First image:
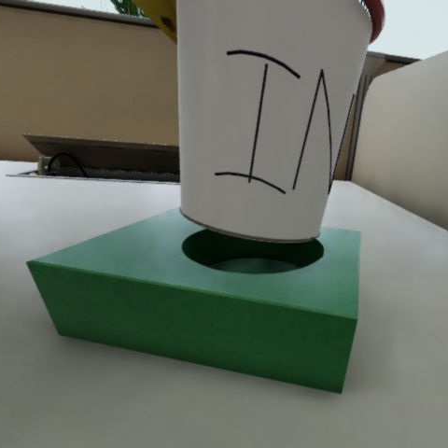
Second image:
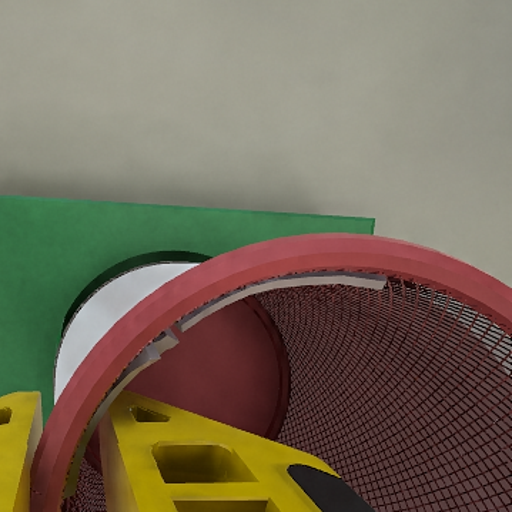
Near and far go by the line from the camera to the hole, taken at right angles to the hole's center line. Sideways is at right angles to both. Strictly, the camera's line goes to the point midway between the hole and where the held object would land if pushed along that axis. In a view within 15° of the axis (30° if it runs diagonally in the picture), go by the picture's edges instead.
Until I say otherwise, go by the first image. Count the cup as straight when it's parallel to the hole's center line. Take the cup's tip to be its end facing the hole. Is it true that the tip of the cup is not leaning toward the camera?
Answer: No

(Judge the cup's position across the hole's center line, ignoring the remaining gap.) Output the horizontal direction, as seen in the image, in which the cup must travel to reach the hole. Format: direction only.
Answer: right

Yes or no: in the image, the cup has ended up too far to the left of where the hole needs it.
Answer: Yes

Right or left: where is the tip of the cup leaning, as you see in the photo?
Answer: left
